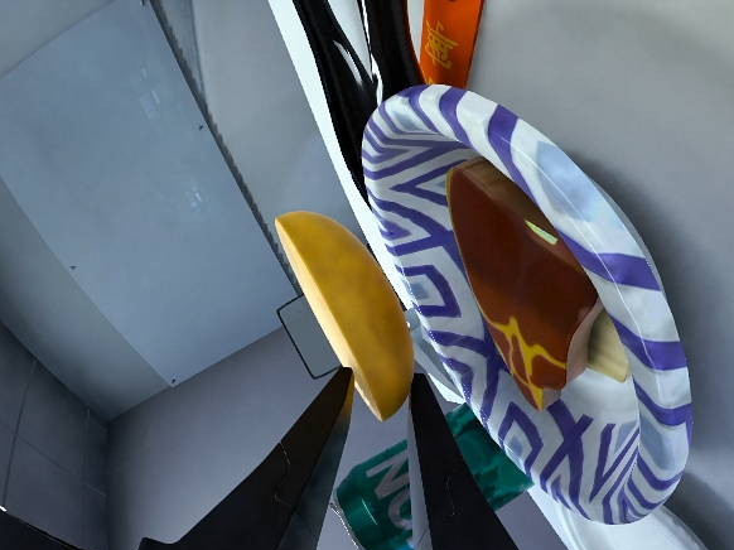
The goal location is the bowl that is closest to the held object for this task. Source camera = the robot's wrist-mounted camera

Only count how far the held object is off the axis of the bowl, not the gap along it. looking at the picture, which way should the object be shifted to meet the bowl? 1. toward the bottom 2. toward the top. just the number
1
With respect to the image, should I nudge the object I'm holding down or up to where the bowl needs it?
down
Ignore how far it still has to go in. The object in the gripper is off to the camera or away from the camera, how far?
Away from the camera, 7.9 mm.
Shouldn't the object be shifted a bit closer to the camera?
Yes
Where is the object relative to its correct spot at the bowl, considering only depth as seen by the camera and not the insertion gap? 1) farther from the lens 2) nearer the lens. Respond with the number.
1
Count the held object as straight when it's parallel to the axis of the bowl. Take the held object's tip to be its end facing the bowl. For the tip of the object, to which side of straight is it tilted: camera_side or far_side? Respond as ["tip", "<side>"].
["tip", "far_side"]
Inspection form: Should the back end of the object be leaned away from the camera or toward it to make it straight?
The back end should be leaned 4° away from the camera.
